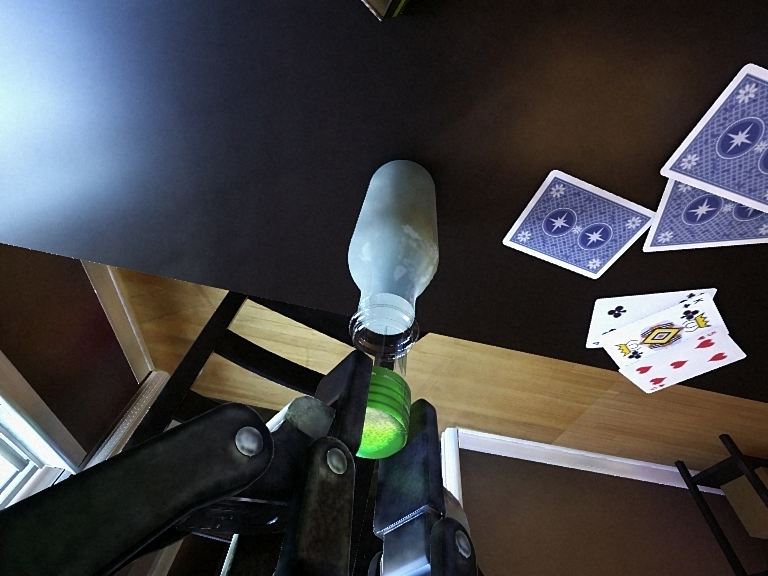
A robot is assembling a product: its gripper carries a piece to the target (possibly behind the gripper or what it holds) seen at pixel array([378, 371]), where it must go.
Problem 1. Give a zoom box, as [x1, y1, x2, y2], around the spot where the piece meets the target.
[270, 330, 440, 500]
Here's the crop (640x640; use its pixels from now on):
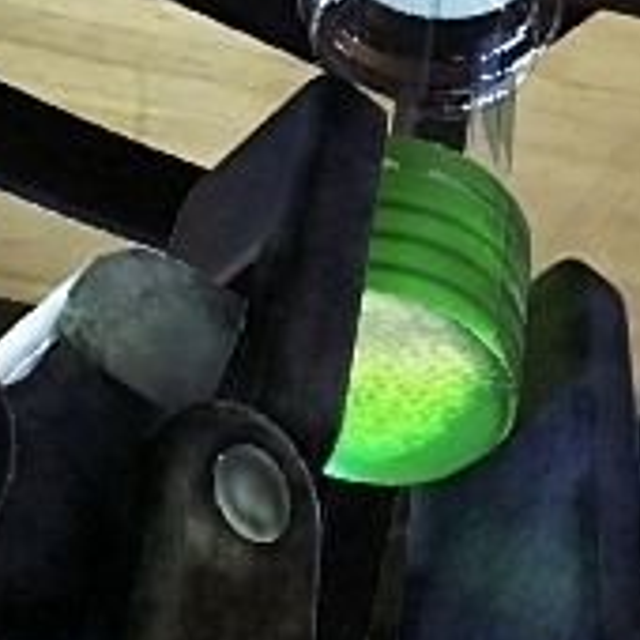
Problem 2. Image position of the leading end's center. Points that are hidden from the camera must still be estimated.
(395, 233)
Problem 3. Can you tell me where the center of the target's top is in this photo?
(408, 155)
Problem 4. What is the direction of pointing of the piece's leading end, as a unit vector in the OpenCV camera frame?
[0.12, -0.51, 0.85]
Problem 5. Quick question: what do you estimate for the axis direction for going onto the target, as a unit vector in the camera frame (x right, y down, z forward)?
[0.09, -0.63, 0.77]
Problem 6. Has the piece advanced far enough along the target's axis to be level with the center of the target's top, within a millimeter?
no
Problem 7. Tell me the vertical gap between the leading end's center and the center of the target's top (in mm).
8 mm
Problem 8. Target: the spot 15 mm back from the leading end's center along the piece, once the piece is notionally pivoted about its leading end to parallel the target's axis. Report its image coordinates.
(375, 386)
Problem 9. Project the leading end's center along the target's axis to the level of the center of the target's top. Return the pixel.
(405, 161)
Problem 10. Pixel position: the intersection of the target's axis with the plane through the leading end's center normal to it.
(399, 227)
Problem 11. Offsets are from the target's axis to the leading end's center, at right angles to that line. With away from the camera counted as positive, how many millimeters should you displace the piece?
-1 mm
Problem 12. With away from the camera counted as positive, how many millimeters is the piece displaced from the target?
1 mm
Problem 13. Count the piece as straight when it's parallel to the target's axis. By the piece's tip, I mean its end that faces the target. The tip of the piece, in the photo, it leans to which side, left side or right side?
right
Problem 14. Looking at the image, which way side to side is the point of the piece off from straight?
Right
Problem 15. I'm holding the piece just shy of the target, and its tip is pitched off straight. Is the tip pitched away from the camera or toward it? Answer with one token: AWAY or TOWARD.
AWAY
